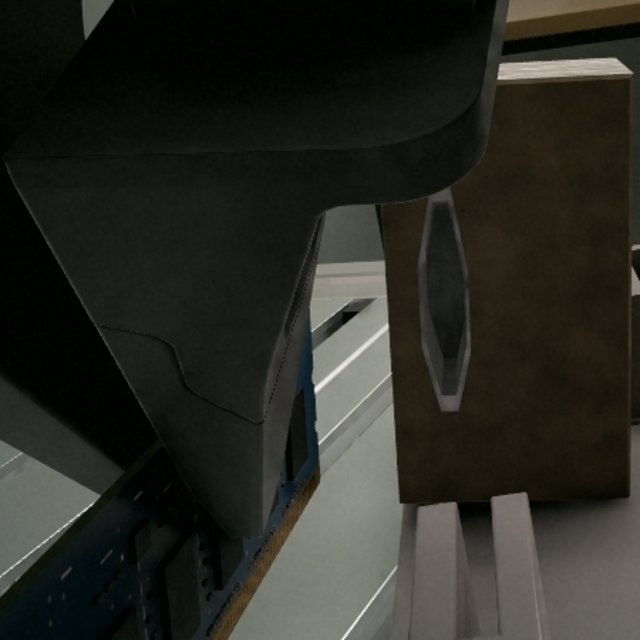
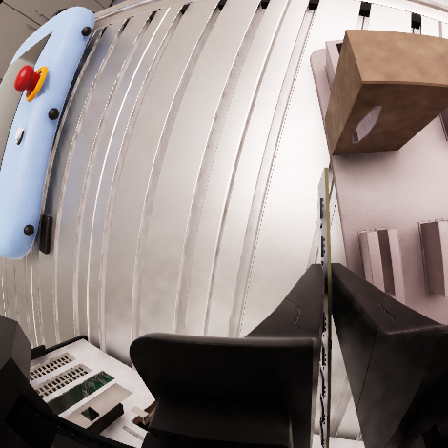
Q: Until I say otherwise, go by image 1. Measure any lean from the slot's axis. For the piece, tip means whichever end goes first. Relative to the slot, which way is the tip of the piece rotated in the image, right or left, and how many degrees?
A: Right, 8 degrees
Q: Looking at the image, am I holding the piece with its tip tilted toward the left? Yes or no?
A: No
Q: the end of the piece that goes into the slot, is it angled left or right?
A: right
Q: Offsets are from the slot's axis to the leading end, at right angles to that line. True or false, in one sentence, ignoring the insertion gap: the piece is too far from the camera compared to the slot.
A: True, it is too far from the camera.
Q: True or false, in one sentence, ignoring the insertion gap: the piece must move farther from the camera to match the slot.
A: False, it must not move farther from the camera.
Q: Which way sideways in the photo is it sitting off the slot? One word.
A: left
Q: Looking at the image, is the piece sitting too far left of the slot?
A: Yes
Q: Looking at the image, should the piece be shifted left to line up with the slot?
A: No
